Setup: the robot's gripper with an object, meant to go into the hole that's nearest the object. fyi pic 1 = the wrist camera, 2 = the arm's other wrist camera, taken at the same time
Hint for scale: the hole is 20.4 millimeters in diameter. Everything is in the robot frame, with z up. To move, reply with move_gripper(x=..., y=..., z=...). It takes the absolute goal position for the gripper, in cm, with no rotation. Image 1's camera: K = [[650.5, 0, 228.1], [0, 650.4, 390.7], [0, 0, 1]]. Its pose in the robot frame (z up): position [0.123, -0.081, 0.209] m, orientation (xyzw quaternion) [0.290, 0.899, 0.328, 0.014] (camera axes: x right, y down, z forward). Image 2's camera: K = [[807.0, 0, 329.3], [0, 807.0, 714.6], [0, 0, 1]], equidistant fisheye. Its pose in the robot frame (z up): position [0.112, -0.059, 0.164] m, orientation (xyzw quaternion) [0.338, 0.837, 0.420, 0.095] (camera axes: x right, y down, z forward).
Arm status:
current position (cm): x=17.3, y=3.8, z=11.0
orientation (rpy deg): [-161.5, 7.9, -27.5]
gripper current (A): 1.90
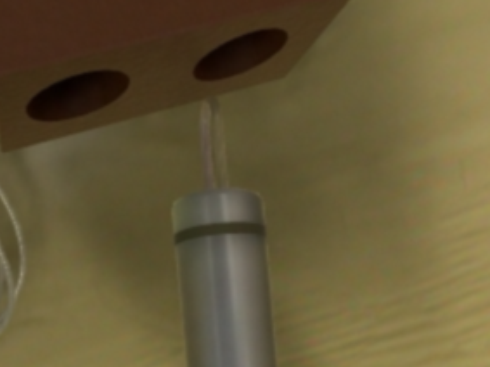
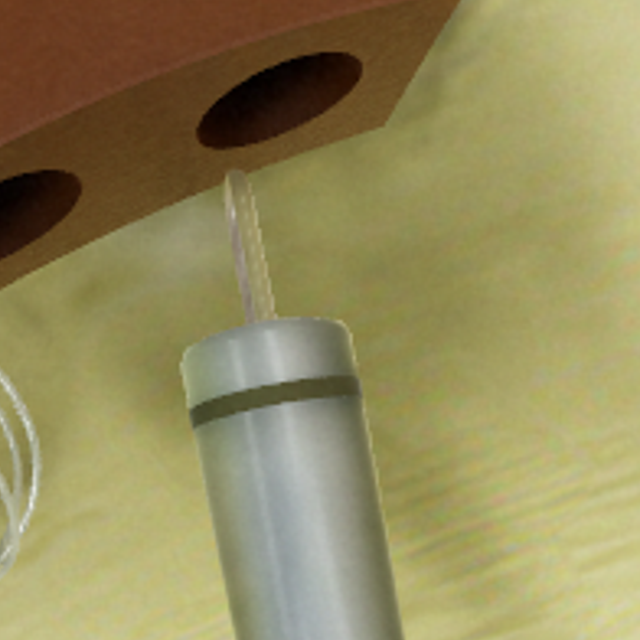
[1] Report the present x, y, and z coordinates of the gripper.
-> x=17.3, y=3.8, z=11.0
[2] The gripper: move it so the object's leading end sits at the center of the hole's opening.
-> move_gripper(x=16.3, y=3.5, z=10.9)
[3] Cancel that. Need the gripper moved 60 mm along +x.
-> move_gripper(x=23.3, y=3.8, z=11.0)
